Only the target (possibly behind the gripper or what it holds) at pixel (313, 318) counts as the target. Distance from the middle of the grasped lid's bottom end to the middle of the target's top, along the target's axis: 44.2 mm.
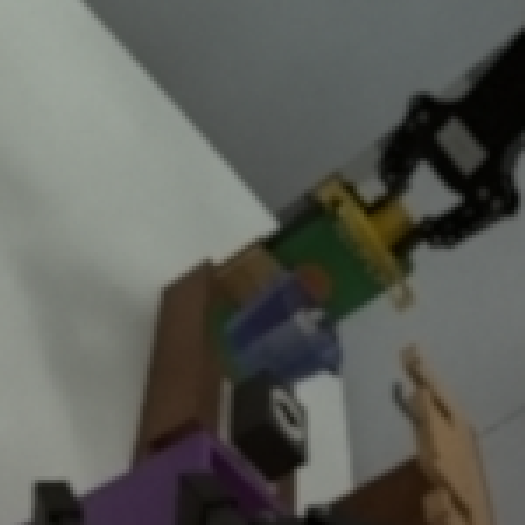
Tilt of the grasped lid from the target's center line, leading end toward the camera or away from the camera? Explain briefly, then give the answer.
If it were straight, the grasped lid would be seen about 78° from end-on
It's seen about 92° from end-on
Its rear end leans 92 - 78 = 14° away from the camera, so its leading end points toward the camera
So: toward
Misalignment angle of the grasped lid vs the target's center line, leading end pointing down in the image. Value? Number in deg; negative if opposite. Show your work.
Leading end at [359, 251]
30 mm back along its center line: [400, 221]
If it were straight, that would be at [400, 223]
The difference has a component of 1.2 px up in the image
At about 1.7 px/mm, that's 1.2 / 1.7 = 0.7 mm
Its rear end leans asin(0.7 / 30) = 1° that way, so its leading end points down in the image
So: 1
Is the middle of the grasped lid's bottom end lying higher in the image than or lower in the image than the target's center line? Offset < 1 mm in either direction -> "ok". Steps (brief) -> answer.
Leading end at [359, 251], target at [313, 318]
Gap along the axis ≈ 44.2 mm
Pushed straight on, it lands at [298, 292]
Its miss has a component of 29.6 px up in the image
Scale that way ≈ 1.65 px/mm
Offset = 29.6 / 1.65 = 17.9 mm
So: higher
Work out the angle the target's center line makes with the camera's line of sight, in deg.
74 degrees
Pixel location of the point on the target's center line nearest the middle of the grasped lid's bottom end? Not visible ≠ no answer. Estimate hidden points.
[374, 278]
